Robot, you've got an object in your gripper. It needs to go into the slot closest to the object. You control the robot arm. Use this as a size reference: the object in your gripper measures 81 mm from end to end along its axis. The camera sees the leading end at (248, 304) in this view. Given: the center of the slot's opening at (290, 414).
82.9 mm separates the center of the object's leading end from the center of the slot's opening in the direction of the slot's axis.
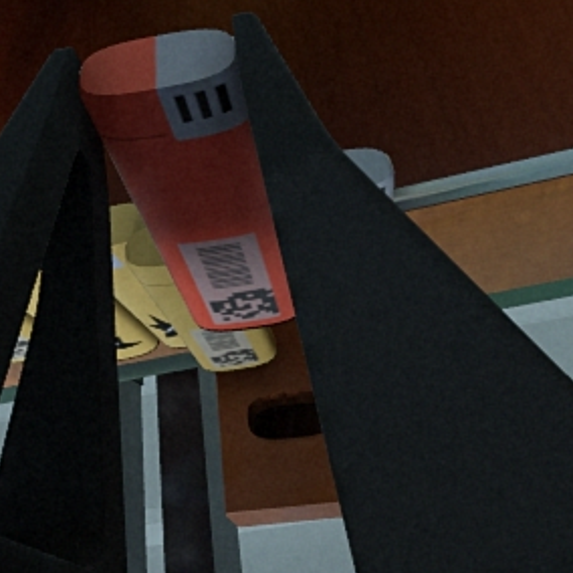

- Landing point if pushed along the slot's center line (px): (285, 402)
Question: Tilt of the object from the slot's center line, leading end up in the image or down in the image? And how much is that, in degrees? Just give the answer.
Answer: Down, 5°
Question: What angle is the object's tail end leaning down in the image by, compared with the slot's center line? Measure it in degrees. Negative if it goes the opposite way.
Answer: -5
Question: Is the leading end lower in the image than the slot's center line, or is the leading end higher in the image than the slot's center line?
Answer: Higher
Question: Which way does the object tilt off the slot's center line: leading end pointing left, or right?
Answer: Right
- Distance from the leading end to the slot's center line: 4 mm
